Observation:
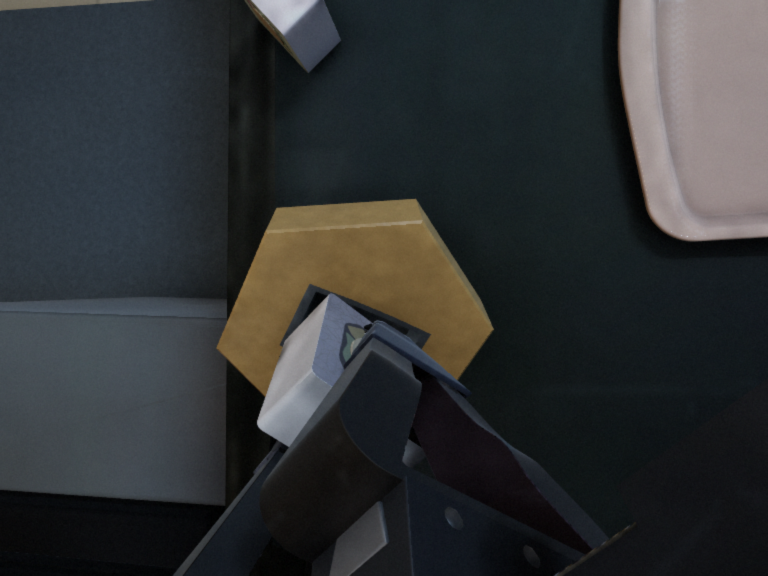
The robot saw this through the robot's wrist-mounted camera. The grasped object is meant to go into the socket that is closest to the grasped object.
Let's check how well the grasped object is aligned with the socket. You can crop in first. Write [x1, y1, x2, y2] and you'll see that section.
[230, 140, 520, 430]
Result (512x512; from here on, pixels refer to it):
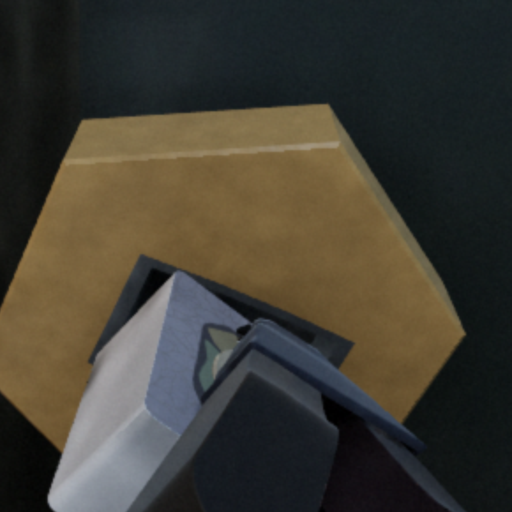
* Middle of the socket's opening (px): [221, 352]
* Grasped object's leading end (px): [223, 371]
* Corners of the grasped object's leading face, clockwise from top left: [177, 267], [344, 393], [263, 463], [99, 348]
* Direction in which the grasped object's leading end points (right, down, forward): [0.02, -0.47, 0.88]
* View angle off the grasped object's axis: 35°
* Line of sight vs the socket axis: 34°
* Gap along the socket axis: 16.9 mm
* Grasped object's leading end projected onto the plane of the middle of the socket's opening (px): [224, 319]
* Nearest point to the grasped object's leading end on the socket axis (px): [220, 407]
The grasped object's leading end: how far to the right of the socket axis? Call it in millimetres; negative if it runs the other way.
0.4
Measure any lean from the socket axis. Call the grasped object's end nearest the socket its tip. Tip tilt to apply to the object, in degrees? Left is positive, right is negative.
+3°
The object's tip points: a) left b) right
b
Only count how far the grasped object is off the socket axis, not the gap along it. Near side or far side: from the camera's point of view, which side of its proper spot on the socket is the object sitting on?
Near side
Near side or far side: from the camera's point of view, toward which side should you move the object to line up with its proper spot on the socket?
Far side
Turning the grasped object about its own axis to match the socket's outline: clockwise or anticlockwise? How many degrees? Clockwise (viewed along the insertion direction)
15° anticlockwise
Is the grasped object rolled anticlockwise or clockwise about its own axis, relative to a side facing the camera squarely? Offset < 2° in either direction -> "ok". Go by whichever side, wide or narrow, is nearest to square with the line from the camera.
Clockwise
